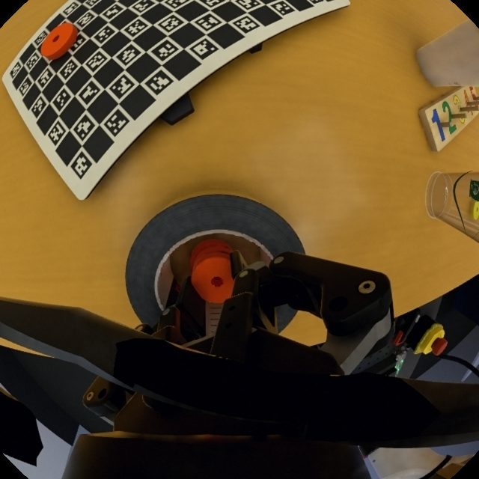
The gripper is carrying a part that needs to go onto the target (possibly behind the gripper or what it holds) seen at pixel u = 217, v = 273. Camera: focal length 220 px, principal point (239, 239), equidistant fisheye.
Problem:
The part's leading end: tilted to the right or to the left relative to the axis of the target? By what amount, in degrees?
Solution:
right, 3°
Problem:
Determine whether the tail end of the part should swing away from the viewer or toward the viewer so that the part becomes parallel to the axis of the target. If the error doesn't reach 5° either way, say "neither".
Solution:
neither
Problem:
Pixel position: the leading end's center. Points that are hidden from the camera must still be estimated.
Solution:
(217, 275)
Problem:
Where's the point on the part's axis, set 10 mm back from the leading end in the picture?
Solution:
(217, 281)
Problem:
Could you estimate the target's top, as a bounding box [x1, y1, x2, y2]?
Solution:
[192, 250, 241, 294]
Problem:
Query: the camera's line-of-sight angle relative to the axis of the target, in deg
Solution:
26°
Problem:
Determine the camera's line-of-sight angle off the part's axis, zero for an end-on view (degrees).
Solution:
27°
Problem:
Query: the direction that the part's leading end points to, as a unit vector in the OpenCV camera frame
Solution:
[-0.08, -0.30, 0.95]
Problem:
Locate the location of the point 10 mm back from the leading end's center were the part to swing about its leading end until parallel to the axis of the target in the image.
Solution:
(218, 281)
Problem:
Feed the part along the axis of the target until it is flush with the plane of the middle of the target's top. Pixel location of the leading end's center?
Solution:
(217, 273)
